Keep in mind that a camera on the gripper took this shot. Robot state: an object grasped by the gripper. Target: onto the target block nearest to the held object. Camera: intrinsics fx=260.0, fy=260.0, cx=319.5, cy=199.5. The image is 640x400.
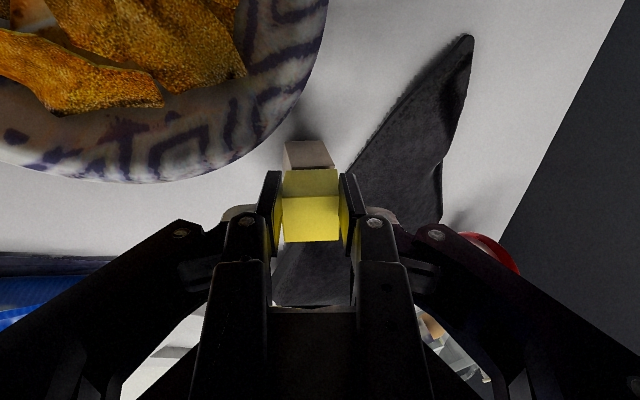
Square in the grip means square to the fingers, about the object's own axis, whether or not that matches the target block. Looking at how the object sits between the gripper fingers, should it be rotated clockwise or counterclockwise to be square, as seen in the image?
Clockwise
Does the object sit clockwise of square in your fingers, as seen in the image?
No
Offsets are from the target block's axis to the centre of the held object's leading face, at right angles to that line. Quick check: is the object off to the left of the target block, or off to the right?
It's off to the left.
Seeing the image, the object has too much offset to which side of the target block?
The left
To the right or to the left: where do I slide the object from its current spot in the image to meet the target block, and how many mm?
To the right, 2 mm
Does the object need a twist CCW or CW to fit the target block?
It needs an 8° twist CW.
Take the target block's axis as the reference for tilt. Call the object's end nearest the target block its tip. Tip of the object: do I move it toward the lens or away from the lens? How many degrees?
Toward the lens, 15°
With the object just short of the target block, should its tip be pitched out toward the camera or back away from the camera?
Out toward the camera
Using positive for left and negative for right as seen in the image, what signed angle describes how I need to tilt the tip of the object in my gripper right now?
11°
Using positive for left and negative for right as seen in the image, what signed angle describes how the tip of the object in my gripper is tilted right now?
-11°
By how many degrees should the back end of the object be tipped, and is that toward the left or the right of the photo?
11°, toward the right.
